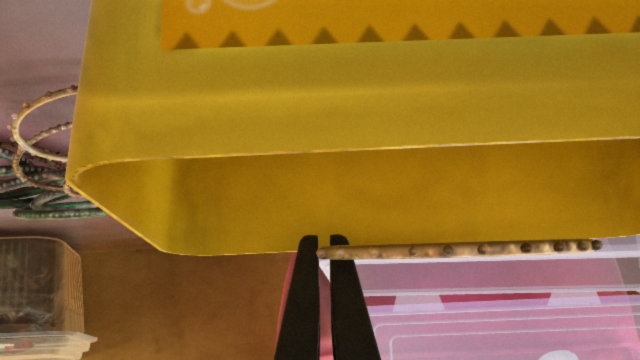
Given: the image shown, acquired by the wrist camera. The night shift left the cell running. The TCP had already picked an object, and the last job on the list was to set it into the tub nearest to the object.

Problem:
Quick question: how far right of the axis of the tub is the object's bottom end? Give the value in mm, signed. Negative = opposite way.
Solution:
0

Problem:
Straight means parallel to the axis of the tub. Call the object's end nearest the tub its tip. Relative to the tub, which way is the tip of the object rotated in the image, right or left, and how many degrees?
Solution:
Right, 3 degrees

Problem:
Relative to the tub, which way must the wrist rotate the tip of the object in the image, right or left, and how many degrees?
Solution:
Left, 3 degrees

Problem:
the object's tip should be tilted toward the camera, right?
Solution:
no

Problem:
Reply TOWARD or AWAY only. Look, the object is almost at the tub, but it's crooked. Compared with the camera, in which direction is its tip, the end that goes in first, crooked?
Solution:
TOWARD

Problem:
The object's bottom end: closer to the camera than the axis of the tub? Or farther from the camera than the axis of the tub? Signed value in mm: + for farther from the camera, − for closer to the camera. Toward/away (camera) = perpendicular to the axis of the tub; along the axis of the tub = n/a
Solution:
+7

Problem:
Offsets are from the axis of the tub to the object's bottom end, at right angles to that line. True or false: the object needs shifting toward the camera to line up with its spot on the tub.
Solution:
True

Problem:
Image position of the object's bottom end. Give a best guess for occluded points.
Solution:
(450, 242)

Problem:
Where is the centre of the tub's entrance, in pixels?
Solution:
(444, 208)

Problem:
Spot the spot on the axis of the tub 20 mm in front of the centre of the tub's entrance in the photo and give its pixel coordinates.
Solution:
(455, 310)

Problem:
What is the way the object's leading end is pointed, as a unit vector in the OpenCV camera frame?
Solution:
[-0.03, -0.99, 0.11]

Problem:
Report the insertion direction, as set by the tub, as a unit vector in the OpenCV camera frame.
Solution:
[-0.05, -0.96, 0.28]

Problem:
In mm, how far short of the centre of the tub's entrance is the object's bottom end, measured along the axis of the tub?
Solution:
6 mm

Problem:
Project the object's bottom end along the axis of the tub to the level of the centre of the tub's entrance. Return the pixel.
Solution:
(447, 215)
